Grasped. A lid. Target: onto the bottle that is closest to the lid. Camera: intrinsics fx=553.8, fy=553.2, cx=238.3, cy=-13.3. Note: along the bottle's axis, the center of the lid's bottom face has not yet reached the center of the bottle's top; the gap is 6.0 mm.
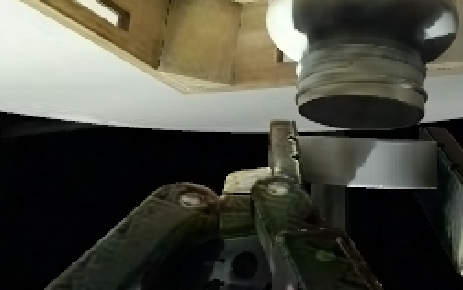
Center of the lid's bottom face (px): (361, 138)
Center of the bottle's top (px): (360, 114)
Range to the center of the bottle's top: 16.2 cm
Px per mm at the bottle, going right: 3.7
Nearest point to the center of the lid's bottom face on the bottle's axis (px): (360, 135)
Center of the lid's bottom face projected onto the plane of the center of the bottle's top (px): (361, 117)

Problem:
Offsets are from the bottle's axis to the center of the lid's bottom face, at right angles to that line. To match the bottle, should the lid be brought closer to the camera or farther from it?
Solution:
Closer

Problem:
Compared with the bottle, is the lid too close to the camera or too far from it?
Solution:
Too far

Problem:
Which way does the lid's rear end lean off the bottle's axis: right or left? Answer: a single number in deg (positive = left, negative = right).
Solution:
0

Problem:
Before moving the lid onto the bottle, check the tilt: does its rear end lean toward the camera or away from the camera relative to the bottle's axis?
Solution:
Away
